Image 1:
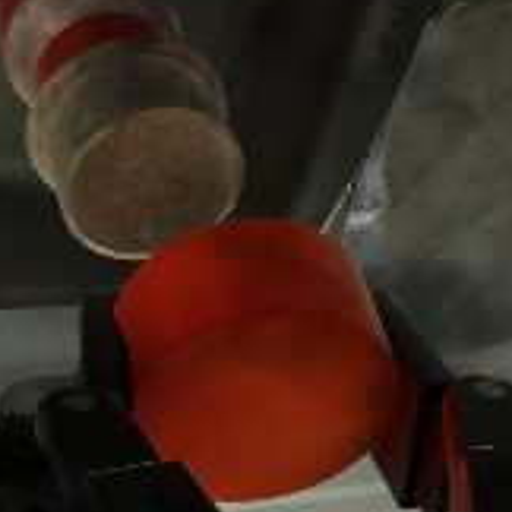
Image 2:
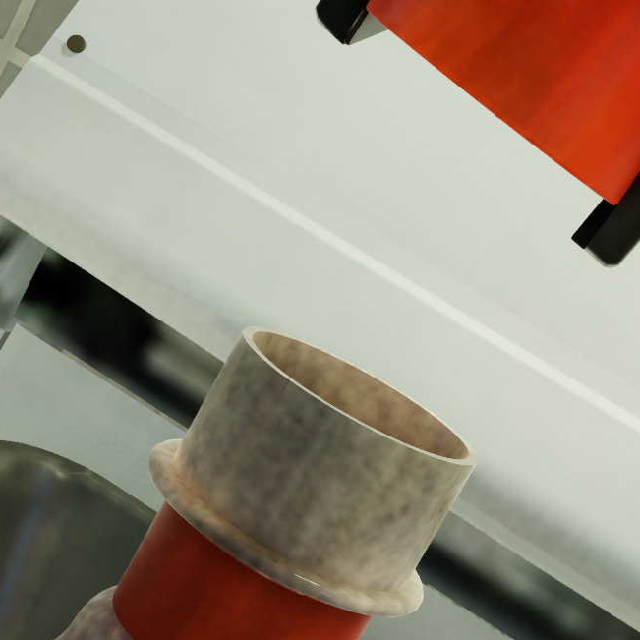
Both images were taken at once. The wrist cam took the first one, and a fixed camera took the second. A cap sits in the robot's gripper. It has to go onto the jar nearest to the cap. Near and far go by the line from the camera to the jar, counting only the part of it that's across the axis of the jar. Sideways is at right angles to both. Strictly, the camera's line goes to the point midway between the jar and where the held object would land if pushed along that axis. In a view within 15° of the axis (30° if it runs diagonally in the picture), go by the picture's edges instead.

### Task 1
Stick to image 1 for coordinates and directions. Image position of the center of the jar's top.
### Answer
[154, 188]
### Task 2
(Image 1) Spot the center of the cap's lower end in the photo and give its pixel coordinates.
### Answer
[240, 319]
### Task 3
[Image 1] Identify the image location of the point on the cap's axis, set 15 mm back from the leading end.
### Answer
[255, 385]
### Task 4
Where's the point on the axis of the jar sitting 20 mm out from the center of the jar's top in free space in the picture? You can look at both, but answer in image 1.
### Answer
[183, 252]
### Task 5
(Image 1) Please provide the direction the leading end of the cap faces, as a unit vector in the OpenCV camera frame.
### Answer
[-0.05, -0.65, 0.76]
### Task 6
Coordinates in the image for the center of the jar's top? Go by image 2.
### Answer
[362, 392]
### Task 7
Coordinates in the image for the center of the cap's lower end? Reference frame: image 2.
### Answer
[492, 108]
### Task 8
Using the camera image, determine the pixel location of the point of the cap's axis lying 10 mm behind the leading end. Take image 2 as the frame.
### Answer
[538, 48]
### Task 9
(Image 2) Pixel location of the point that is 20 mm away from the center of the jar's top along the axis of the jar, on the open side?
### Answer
[429, 270]
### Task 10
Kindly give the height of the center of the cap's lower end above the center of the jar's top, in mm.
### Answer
43.9 mm
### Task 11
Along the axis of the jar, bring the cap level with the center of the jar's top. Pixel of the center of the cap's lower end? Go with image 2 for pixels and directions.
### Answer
[339, 387]
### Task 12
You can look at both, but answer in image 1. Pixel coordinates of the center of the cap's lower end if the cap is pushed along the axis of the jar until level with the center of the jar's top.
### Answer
[168, 166]
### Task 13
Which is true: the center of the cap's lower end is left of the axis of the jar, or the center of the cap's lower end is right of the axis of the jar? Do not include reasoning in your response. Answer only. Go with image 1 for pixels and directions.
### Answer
right
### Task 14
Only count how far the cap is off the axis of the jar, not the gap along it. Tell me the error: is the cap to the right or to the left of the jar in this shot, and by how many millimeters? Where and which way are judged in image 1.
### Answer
To the right, 4.3 millimeters
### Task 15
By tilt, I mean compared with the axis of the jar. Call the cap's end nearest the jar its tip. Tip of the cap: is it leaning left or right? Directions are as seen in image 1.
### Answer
Right.
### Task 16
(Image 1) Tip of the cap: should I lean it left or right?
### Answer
Left.
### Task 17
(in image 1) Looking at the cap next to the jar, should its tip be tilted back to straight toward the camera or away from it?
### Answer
Its tip should be tilted back toward the camera.
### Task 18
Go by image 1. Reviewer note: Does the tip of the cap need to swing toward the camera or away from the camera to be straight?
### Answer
The tip needs to swing 5° toward the camera.
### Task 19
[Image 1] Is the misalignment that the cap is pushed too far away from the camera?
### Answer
No
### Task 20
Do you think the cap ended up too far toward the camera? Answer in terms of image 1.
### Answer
Yes
